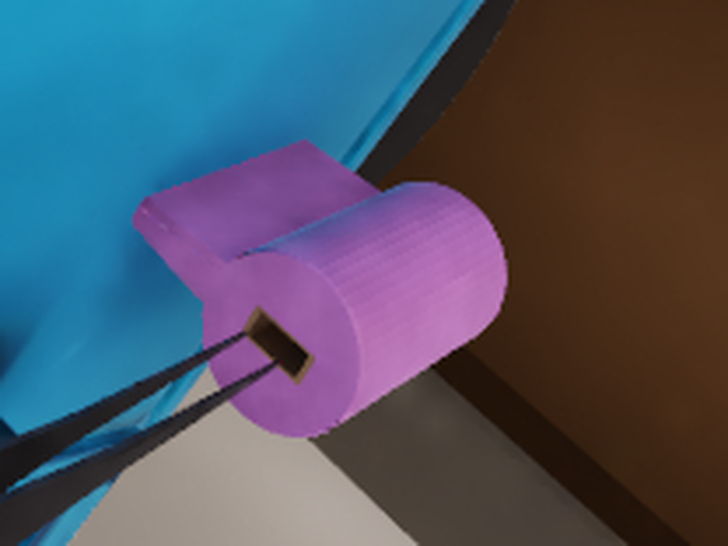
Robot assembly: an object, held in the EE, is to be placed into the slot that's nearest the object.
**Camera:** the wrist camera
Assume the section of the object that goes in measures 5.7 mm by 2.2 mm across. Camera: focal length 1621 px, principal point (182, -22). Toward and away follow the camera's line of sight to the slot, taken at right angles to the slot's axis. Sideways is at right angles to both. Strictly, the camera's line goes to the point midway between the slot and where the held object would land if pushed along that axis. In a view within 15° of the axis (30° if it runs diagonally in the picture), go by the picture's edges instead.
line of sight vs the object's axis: 42°
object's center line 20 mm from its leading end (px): (136, 421)
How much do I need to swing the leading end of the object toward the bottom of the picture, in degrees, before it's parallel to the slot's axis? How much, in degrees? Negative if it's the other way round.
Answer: 1
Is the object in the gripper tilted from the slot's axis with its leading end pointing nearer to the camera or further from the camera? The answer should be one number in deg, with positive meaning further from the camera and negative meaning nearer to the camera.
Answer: -4
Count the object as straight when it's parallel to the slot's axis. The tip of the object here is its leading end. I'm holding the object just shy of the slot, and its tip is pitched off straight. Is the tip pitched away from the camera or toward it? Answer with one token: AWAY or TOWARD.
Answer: TOWARD
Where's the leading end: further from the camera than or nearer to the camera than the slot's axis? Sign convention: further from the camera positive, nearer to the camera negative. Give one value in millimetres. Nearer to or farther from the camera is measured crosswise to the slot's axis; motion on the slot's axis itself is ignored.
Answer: -0.5
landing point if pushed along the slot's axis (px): (279, 338)
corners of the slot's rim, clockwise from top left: (261, 310), (309, 355), (294, 379), (247, 334)
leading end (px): (262, 347)
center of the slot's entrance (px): (277, 344)
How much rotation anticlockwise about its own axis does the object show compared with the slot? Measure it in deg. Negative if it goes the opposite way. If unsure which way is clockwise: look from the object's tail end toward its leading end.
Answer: 6
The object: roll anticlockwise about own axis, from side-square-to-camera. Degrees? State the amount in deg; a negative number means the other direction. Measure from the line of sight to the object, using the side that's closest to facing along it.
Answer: 30
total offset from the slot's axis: 0.7 mm
